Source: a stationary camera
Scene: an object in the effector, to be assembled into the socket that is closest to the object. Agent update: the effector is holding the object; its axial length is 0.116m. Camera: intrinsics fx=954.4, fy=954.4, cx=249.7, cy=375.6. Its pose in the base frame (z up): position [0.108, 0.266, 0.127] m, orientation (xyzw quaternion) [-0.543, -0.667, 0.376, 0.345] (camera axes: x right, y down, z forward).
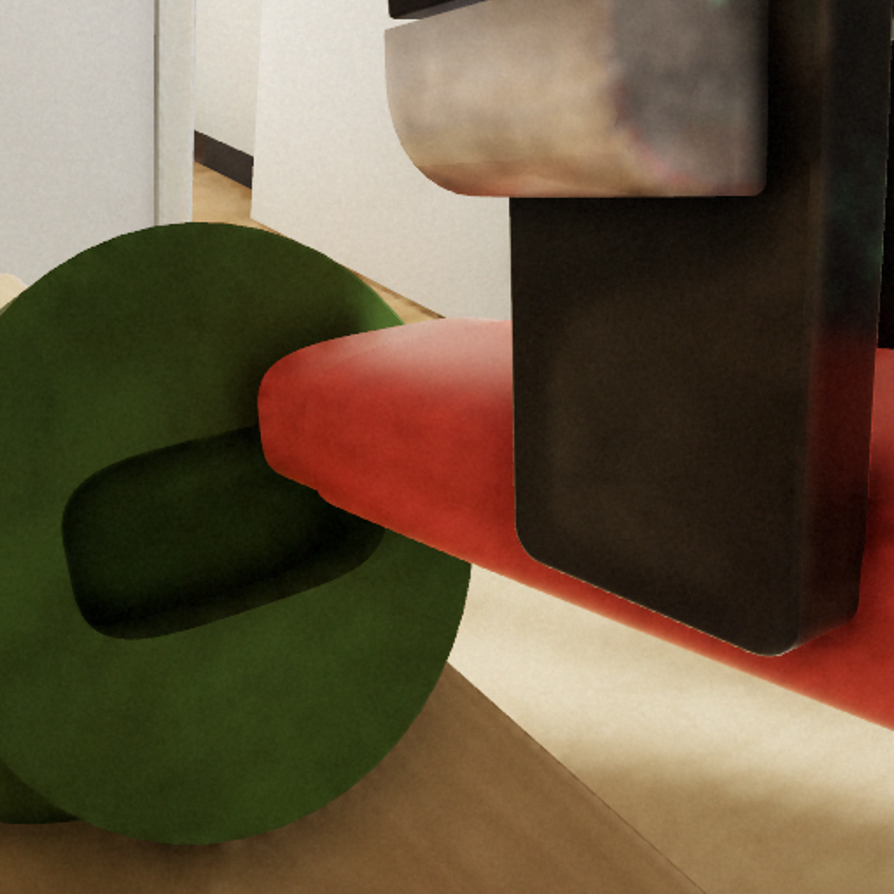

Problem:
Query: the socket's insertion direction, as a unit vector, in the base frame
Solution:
[-0.64, -0.55, -0.54]
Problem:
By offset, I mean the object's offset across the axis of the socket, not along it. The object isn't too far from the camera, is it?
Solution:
Yes, it is.
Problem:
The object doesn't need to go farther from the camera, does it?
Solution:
No, it doesn't.
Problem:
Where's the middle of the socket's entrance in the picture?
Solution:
(237, 520)
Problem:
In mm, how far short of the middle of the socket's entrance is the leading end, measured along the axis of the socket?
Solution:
5 mm
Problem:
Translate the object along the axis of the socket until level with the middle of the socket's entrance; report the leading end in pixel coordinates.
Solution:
(366, 398)
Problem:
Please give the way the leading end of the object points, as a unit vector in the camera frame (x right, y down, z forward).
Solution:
[-0.46, -0.12, 0.88]
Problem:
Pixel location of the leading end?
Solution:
(389, 394)
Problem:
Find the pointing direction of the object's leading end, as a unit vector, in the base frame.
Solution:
[-0.74, -0.58, -0.35]
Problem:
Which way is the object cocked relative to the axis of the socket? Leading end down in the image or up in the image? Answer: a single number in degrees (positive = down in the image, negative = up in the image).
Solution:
-13
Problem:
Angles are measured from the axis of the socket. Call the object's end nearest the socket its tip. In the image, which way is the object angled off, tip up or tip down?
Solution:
Tip up
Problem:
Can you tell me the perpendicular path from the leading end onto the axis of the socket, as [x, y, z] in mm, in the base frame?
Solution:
[19.8, -14.2, -9.1]
